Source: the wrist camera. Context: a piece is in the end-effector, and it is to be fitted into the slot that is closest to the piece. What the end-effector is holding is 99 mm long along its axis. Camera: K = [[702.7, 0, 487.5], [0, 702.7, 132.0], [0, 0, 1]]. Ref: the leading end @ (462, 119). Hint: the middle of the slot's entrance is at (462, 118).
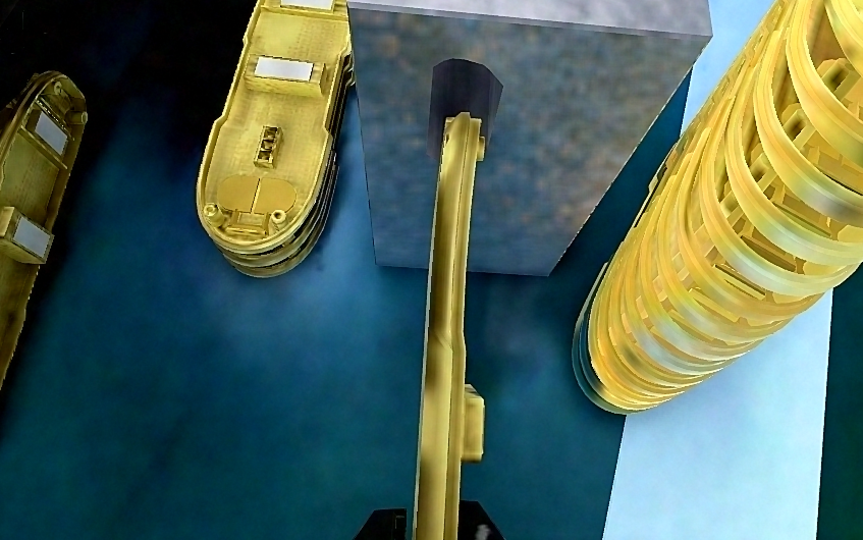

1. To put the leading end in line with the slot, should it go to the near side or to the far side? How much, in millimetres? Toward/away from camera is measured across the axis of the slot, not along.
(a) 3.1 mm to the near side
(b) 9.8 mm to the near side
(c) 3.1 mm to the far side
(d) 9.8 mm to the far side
c
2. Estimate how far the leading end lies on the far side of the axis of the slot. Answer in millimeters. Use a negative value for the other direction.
-3.1
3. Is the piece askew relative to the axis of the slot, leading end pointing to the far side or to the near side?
near side
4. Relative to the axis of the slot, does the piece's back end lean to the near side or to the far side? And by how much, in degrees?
12° to the far side
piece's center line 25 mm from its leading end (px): (454, 272)
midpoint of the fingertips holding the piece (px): (430, 521)
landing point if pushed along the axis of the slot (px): (462, 109)
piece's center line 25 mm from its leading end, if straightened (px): (453, 266)
